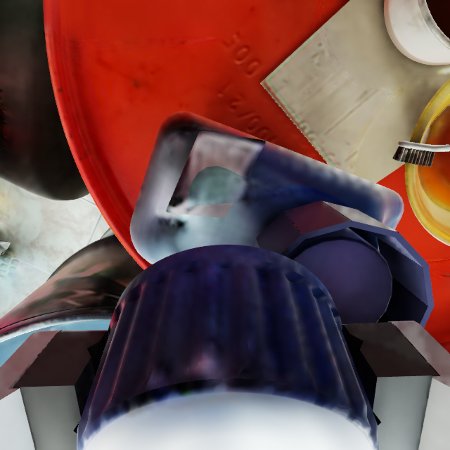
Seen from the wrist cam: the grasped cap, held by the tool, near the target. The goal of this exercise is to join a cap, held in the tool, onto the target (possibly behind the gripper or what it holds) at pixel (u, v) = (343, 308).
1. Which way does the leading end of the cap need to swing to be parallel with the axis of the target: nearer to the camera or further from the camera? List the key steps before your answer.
Leading end at (225, 337)
20 mm back along its center line: (227, 433)
If it were straight, that would be at (226, 412)
The difference has a component of 24.0 px further from the camera
At about 5.08 px/mm, that's 24.0 / 5.08 = 4.7 mm
Its back end leans asin(4.7 / 20) = 14° that way, so its leading end points nearer to the camera
=> further

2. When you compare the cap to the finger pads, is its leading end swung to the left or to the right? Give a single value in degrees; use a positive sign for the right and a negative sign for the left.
0

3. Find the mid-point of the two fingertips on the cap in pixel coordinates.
(225, 350)

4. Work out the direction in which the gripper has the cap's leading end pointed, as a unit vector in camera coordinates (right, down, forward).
[-0.01, -0.50, 0.87]

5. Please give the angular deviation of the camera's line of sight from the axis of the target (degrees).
35

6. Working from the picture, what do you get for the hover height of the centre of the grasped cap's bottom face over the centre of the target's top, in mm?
6.5

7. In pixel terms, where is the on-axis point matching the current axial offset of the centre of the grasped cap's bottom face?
(354, 323)

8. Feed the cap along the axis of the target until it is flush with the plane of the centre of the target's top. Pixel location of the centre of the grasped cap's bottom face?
(225, 320)

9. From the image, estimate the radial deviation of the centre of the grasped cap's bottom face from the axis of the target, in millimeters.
28.2
